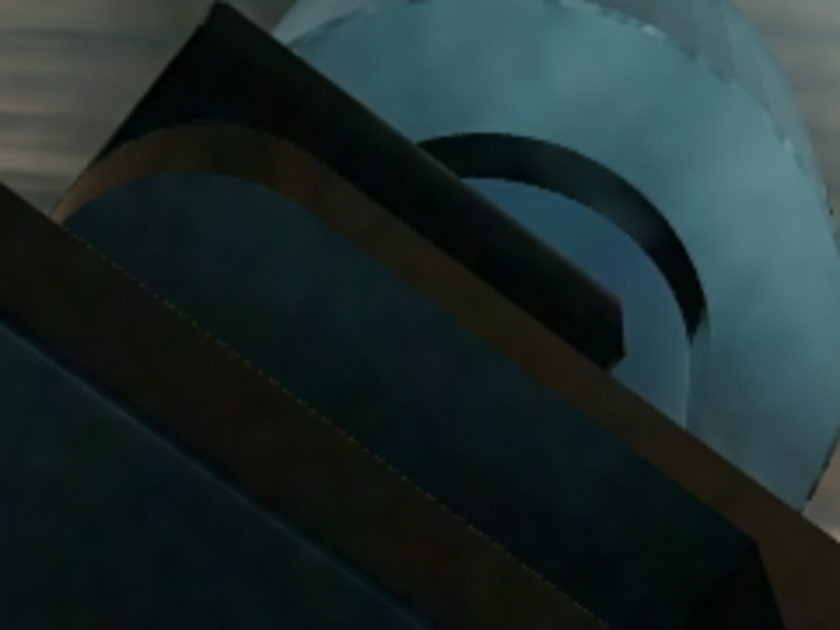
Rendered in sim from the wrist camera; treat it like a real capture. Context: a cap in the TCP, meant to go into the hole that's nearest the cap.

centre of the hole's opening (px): [488, 346]
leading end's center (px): [486, 354]
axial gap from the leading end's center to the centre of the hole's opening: 6.3 mm
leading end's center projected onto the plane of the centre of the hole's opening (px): [491, 326]
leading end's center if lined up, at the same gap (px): [482, 375]

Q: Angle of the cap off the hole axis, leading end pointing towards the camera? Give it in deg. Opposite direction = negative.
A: 12.5

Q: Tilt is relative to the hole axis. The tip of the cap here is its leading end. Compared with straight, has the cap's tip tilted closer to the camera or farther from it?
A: Closer to the camera.

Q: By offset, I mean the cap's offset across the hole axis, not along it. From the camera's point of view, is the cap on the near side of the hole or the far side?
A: The near side.

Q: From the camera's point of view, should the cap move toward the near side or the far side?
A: Toward the far side.
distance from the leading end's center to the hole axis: 1.8 mm
